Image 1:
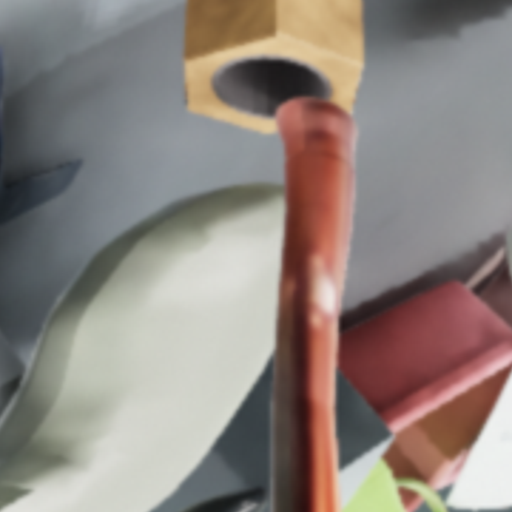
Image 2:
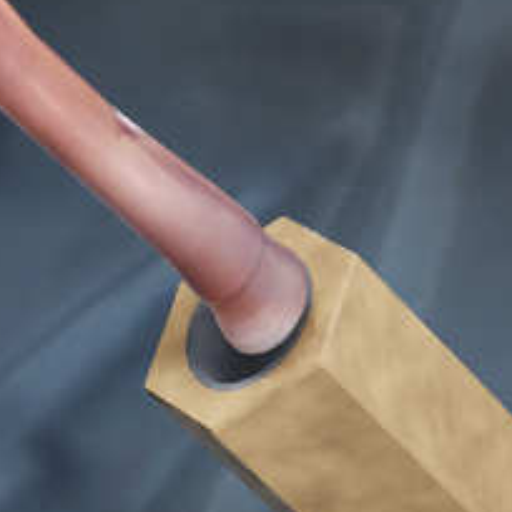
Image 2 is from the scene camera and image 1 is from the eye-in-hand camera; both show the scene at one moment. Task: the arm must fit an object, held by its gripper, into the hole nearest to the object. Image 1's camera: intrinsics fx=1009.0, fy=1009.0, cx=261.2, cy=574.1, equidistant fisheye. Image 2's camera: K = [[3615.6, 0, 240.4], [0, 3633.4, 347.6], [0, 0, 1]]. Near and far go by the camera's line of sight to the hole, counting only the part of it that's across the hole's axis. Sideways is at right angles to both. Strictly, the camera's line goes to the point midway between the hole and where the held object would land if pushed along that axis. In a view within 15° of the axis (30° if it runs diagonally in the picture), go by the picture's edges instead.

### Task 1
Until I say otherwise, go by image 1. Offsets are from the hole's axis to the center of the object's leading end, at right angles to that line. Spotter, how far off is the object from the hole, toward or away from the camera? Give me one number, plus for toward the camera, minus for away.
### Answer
-1.8 mm
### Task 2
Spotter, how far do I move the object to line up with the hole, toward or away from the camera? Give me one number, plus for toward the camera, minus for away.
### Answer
+1.8 mm
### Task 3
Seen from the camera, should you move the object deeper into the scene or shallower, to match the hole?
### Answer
Shallower
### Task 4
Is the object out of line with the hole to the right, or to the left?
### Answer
right
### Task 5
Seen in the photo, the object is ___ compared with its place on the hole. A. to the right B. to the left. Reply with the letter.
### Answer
A
